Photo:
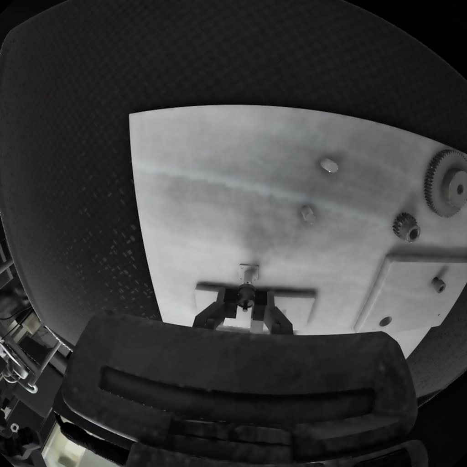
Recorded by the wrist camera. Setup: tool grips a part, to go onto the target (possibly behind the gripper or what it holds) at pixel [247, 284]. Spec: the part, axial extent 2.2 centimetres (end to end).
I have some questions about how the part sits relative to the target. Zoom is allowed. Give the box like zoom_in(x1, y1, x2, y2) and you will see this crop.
zoom_in(200, 250, 300, 350)
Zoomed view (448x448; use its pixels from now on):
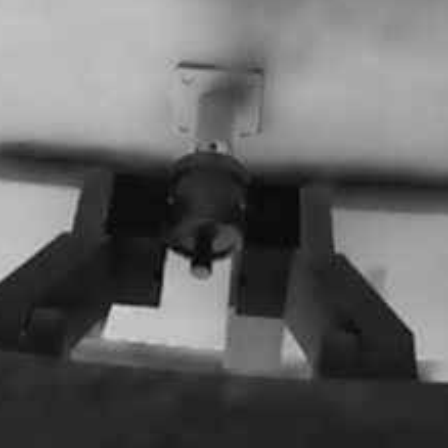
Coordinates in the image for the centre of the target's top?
(211, 153)
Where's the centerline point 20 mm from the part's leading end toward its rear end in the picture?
(201, 264)
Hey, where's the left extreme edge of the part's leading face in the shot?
(168, 173)
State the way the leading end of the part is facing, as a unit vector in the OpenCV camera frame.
[0.11, -0.55, 0.83]
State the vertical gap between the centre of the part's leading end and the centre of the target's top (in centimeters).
0.96 cm
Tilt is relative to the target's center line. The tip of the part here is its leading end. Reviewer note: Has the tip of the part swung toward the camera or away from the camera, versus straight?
The tip has swung 7.1° toward the camera.
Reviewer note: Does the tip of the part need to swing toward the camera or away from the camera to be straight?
The tip needs to swing 7.1° away from the camera.
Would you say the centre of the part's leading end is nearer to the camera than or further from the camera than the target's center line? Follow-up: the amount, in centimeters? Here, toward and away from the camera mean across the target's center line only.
Nearer, 0.23 cm
